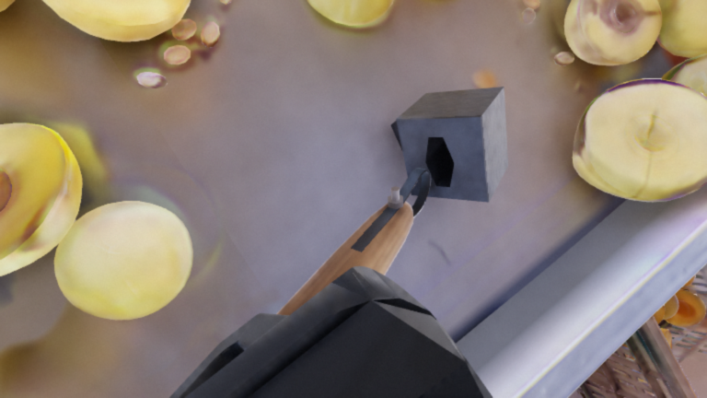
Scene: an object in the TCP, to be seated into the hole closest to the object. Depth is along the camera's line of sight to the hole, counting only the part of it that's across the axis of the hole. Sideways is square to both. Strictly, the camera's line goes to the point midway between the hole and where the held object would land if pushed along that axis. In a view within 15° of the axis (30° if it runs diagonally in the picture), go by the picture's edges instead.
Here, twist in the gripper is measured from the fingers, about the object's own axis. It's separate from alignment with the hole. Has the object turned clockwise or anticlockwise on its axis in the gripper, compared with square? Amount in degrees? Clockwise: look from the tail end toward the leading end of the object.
Clockwise, 35.0°
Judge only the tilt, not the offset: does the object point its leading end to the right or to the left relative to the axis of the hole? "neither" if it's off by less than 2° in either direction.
neither
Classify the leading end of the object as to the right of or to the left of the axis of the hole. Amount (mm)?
0 mm
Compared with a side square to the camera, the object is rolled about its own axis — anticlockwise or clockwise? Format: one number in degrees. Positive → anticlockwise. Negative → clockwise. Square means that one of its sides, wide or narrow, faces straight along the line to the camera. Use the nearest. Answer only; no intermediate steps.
29.4
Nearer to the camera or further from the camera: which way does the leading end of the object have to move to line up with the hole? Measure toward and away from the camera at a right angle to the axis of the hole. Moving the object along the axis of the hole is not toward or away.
Nearer
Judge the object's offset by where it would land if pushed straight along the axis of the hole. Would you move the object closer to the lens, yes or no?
Yes
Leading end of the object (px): (426, 178)
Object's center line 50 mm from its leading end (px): (369, 251)
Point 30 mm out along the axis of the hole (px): (409, 201)
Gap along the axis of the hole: 3 mm
